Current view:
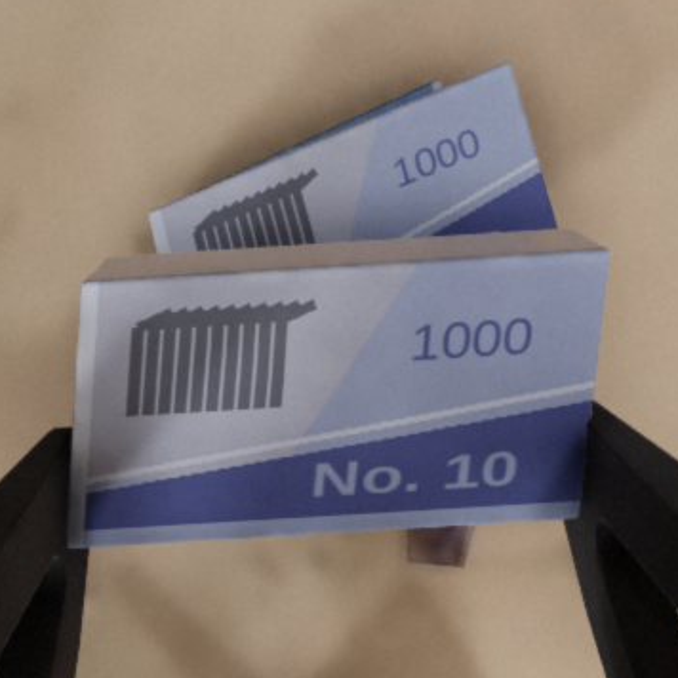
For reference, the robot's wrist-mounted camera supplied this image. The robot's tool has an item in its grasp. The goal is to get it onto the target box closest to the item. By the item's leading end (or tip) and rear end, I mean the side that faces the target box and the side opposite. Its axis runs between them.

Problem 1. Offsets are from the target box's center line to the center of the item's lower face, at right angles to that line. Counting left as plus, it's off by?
5 mm

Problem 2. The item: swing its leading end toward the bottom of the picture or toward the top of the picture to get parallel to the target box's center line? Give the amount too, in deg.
Down, 9°

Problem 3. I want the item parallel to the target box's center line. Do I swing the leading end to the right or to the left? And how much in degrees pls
Right, 2°

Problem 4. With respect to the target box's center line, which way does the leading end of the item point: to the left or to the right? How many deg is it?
Left, 2°

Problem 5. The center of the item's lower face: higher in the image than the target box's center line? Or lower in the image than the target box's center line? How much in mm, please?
Lower, 15 mm

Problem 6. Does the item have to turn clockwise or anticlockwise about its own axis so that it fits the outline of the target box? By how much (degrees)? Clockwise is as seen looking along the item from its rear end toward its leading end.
Anticlockwise, 19°

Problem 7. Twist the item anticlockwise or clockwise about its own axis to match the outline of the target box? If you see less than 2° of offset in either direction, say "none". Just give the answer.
Anticlockwise
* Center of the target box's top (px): (353, 239)
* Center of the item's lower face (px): (326, 363)
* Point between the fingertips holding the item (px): (321, 446)
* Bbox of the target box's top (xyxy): [146, 60, 563, 411]
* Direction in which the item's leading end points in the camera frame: [-0.01, -0.14, 0.99]
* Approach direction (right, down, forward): [0.02, 0.02, 1.00]

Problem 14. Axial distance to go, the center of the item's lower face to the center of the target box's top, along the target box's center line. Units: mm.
Hard to tell when looking along the axis: roughly 8 to 22 mm. A look from the side would help.
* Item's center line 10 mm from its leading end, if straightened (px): (328, 380)
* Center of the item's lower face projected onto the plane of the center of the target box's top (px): (323, 339)
